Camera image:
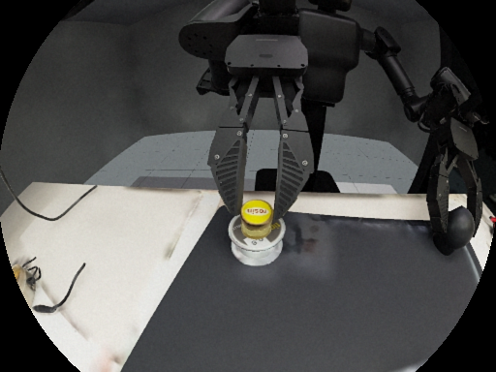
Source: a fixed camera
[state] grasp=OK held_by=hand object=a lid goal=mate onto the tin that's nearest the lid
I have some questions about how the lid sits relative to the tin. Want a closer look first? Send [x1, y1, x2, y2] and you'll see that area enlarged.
[200, 160, 300, 260]
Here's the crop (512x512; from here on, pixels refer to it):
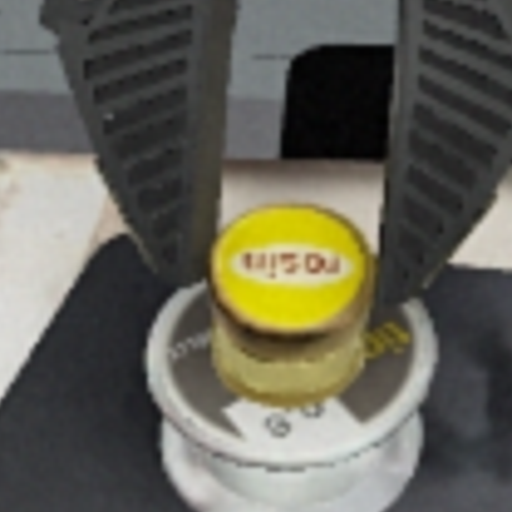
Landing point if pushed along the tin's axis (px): x=291, y=311
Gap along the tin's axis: 5.7 mm
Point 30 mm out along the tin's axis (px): x=288, y=183
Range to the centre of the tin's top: 16.4 cm

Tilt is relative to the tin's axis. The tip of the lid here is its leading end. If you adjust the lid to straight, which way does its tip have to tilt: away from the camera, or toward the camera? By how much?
Toward the camera, 11 degrees

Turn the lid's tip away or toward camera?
toward
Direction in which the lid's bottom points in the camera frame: [0.04, 0.70, 0.72]
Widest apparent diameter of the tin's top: 143 px
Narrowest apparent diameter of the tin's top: 105 px
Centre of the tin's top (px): x=288, y=309
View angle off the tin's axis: 43°
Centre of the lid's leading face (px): x=291, y=289
